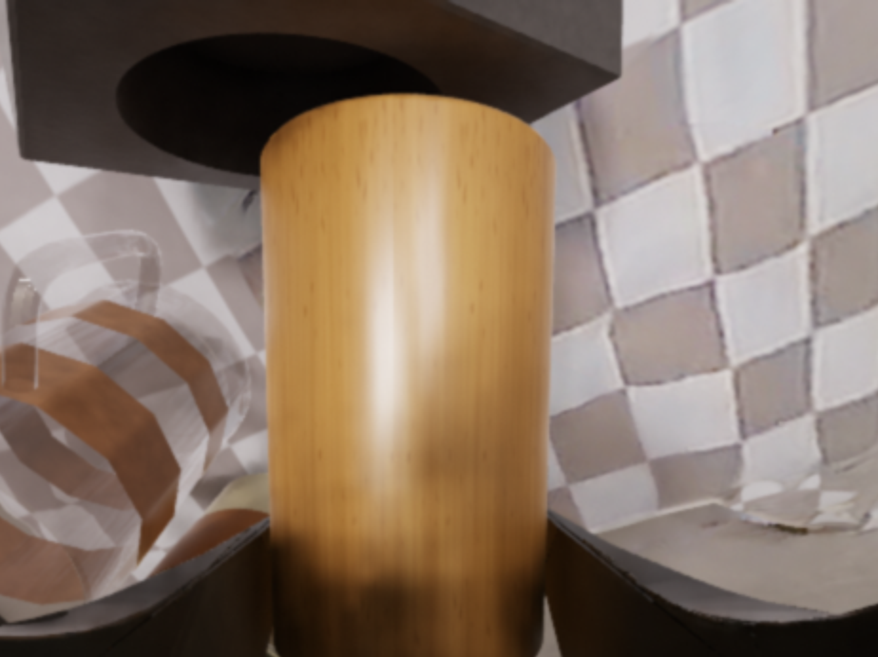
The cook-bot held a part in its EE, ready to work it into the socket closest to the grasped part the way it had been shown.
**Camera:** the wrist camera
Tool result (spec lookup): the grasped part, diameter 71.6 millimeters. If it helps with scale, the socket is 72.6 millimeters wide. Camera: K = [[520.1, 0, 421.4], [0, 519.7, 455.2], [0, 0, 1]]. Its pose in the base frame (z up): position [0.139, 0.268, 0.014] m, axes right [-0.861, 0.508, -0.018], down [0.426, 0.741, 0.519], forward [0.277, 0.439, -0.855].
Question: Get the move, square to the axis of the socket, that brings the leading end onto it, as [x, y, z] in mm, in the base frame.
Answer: [21.8, -14.4, 8.2]
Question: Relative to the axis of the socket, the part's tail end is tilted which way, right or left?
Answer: Left
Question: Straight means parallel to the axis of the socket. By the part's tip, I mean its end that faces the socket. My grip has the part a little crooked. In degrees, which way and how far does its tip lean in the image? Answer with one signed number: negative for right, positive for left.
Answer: -4°
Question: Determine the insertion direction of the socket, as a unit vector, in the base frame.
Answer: [-0.43, -0.84, -0.34]
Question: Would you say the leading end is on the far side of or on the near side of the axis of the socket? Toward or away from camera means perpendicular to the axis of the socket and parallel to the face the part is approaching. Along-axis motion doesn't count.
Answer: Far side
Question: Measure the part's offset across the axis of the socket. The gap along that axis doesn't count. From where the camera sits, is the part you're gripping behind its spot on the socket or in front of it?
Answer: Behind
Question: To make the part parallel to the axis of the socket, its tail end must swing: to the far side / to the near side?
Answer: Far side
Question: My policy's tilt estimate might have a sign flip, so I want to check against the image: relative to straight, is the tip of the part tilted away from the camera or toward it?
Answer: The tip is tilted away from the camera.
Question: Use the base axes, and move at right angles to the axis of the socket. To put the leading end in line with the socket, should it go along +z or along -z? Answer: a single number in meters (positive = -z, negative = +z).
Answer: -0.008
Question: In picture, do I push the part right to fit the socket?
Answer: No
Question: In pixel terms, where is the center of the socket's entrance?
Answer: (293, 127)
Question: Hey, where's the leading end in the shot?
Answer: (409, 173)
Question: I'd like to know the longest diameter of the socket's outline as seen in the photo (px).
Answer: 333
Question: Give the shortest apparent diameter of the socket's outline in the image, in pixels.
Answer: 144
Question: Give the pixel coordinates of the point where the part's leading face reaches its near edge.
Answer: (424, 89)
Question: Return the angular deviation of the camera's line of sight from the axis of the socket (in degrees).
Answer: 69
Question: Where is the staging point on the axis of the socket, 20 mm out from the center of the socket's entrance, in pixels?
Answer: (302, 218)
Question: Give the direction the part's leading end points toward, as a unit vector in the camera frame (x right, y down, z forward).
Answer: [0.00, -1.00, -0.10]
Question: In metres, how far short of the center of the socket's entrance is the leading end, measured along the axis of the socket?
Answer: 0.009 m
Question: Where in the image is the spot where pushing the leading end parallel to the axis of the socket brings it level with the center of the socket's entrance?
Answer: (407, 134)
